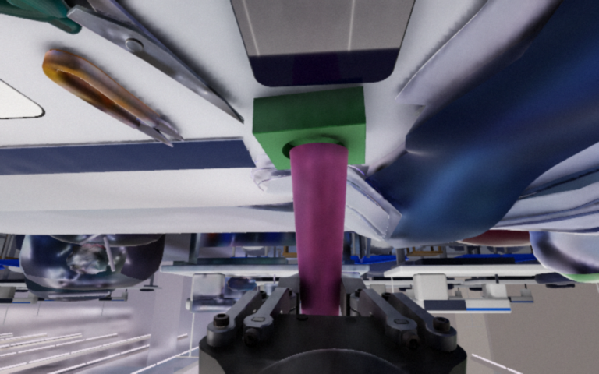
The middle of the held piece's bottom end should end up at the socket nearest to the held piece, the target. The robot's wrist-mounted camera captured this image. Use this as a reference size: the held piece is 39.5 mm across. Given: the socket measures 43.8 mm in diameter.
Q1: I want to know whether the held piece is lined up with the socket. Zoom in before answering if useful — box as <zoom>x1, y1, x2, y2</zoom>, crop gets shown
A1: <zoom>140, 64, 450, 374</zoom>
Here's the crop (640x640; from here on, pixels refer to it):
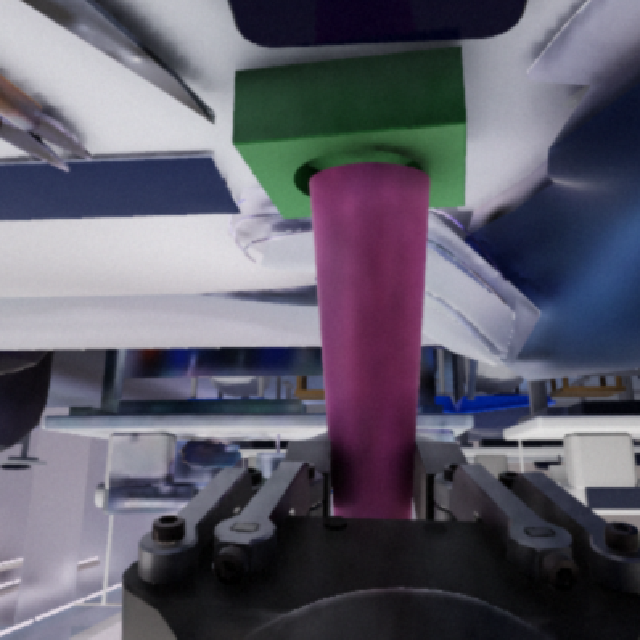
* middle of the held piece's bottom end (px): [369, 183]
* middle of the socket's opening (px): [359, 180]
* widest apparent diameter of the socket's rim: 131 px
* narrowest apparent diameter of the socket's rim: 55 px
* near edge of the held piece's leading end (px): [369, 161]
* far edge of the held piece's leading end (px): [369, 200]
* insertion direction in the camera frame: [0.00, -0.95, 0.32]
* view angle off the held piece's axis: 71°
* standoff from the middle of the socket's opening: 2.8 mm
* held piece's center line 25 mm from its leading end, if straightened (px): [371, 255]
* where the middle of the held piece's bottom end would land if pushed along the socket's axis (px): [369, 175]
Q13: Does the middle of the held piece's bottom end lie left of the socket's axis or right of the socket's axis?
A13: right
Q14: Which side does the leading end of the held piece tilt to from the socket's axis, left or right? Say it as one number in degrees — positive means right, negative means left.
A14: 1
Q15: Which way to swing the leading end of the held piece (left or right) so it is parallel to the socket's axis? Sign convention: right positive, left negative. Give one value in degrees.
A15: -1
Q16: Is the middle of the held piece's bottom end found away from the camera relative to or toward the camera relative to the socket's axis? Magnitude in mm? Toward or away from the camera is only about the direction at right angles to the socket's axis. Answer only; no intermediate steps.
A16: 3.8 mm toward
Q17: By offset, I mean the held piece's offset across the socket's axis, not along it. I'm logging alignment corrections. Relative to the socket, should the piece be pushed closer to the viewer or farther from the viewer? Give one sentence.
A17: It should be pushed farther from the viewer.
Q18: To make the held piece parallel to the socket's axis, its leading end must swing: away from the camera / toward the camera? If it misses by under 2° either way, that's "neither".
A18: away
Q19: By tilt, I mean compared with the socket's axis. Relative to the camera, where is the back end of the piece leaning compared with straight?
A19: Away from the camera
